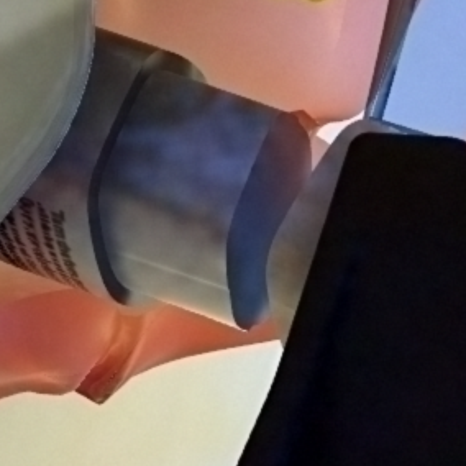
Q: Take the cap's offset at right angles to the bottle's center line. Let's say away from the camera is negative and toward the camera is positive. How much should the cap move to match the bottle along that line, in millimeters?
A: -2.0 mm
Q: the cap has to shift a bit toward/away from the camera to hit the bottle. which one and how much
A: away, 2.0 mm
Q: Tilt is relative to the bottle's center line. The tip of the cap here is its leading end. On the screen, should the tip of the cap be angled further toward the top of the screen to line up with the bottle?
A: No
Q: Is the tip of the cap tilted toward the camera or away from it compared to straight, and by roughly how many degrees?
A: Away from the camera, 17°
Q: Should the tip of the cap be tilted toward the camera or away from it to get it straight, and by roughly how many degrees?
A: Toward the camera, 17°
